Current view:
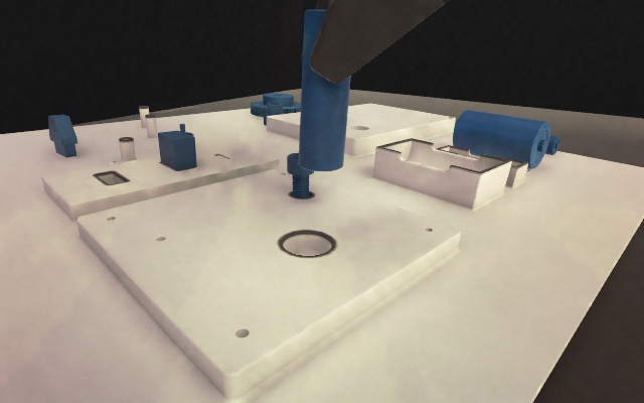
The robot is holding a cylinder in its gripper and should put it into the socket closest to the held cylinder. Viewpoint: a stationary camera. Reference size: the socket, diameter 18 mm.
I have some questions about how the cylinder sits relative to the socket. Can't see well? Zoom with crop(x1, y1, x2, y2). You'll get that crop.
crop(180, 20, 420, 260)
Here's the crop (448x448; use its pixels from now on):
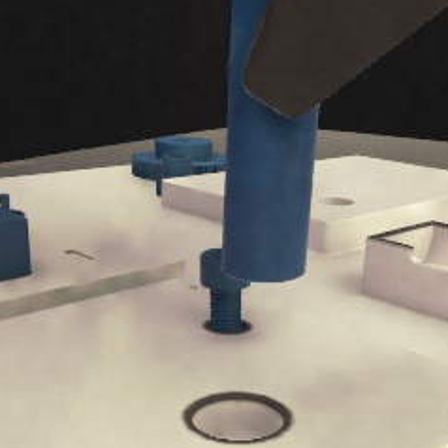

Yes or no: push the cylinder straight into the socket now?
No. Move the cylinder 4 mm left and 4 mm towards the camera. Then push it straight in.

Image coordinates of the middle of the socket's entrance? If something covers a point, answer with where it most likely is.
(238, 416)

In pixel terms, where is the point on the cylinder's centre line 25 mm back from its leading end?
(271, 136)

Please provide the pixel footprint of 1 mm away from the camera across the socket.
2.4

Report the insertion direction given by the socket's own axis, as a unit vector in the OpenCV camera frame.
[-0.04, 0.93, 0.38]

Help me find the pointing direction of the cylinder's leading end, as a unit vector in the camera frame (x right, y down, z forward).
[-0.06, 0.93, 0.37]

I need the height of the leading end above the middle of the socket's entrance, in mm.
28 mm

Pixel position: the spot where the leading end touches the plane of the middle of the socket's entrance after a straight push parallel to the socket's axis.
(258, 406)

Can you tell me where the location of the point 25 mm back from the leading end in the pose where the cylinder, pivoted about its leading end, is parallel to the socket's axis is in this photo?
(268, 136)
